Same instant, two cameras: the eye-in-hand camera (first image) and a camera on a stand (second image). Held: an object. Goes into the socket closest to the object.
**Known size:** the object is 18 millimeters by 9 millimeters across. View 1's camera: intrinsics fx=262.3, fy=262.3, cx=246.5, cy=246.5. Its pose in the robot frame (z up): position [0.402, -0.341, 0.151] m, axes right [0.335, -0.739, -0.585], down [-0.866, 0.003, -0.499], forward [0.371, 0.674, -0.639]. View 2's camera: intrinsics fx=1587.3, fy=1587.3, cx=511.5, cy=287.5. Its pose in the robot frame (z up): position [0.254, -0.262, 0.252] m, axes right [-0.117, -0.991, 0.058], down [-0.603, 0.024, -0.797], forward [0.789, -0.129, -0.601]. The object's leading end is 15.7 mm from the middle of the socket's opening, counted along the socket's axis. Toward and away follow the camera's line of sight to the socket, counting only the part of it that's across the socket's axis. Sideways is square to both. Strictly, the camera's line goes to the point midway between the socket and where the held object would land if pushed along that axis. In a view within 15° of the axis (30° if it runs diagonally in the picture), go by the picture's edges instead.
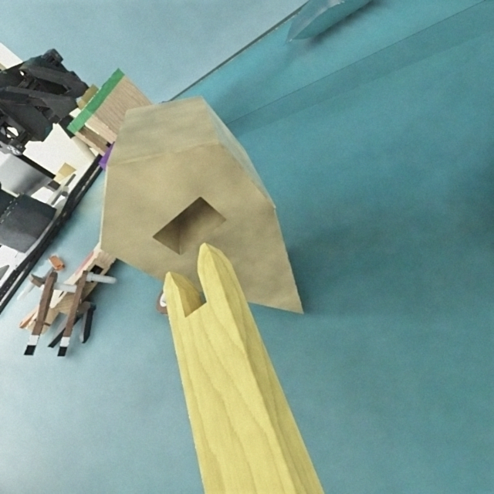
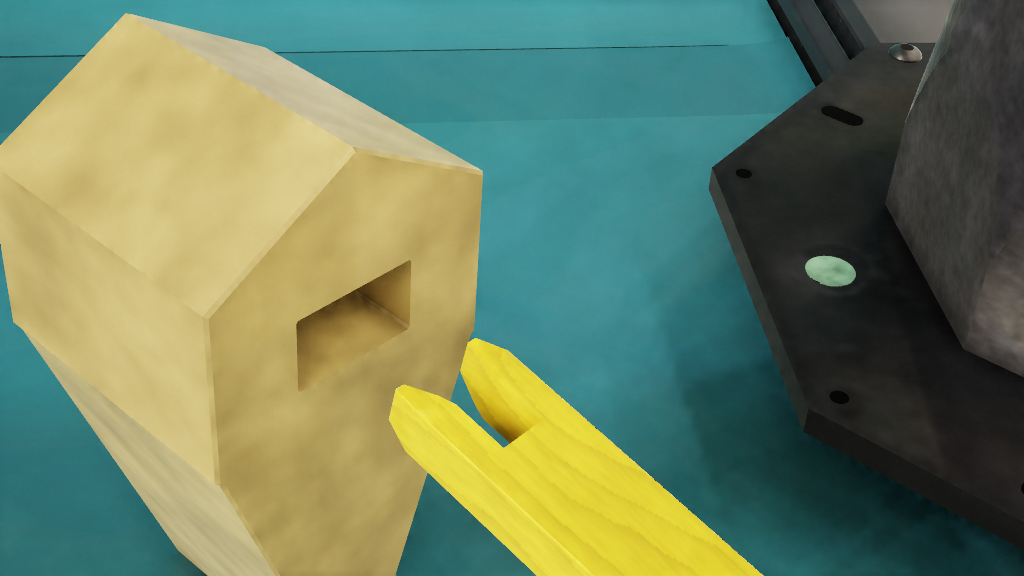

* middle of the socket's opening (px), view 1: [189, 228]
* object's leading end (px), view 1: [192, 261]
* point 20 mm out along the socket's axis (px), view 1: [194, 272]
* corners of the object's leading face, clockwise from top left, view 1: [163, 274], [204, 240], [221, 249], [182, 280]
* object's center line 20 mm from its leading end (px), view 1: [212, 325]
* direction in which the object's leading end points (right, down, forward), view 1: [-0.35, -0.75, 0.56]
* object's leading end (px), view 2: [431, 377]
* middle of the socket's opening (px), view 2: [355, 325]
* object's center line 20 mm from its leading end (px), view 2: [534, 471]
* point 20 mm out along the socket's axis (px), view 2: [454, 392]
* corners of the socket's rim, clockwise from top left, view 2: [296, 322], [411, 258], [409, 328], [298, 393]
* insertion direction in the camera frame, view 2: [-0.73, -0.45, 0.52]
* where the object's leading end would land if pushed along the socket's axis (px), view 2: [355, 325]
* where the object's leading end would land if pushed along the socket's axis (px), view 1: [189, 228]

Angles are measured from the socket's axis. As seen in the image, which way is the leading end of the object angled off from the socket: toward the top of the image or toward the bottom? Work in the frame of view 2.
top

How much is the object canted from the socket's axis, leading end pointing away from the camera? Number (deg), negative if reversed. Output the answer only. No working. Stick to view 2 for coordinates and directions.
-10

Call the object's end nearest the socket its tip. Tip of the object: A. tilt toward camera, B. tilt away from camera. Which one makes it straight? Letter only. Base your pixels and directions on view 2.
B

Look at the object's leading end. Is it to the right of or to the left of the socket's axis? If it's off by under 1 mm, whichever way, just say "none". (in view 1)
none
